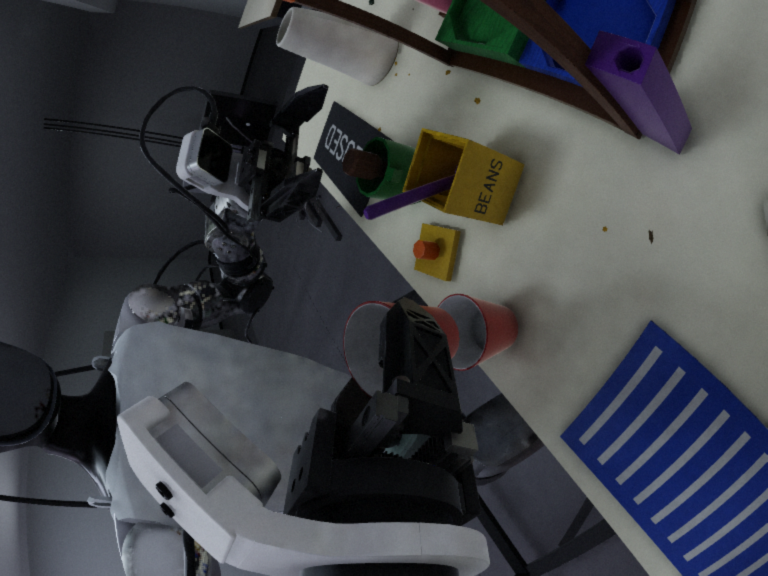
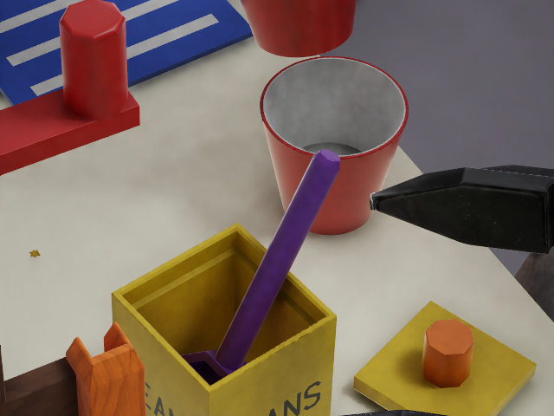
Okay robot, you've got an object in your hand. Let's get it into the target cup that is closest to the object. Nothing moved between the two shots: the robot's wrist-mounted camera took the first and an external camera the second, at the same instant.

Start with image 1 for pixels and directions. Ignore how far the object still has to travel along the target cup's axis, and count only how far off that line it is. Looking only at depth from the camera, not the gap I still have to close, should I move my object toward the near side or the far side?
Toward the far side.
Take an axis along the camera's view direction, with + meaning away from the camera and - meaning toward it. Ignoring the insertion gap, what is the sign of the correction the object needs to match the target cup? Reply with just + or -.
+
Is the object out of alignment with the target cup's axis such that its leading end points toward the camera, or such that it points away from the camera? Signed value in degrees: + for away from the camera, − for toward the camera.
10
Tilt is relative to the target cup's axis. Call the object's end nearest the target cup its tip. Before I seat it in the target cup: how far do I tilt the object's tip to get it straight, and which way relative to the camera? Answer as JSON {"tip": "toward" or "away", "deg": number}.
{"tip": "toward", "deg": 10}
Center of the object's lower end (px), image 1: (435, 335)
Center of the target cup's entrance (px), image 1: (457, 332)
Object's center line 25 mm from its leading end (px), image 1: (408, 343)
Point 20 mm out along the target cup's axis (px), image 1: (436, 334)
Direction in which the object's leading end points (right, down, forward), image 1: [0.69, -0.09, 0.71]
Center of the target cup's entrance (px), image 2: (334, 105)
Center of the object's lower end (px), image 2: (303, 30)
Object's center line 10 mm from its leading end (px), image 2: (300, 6)
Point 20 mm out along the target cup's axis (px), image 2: (336, 65)
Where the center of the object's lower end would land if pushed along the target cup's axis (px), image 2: (300, 98)
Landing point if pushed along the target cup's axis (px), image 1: (471, 331)
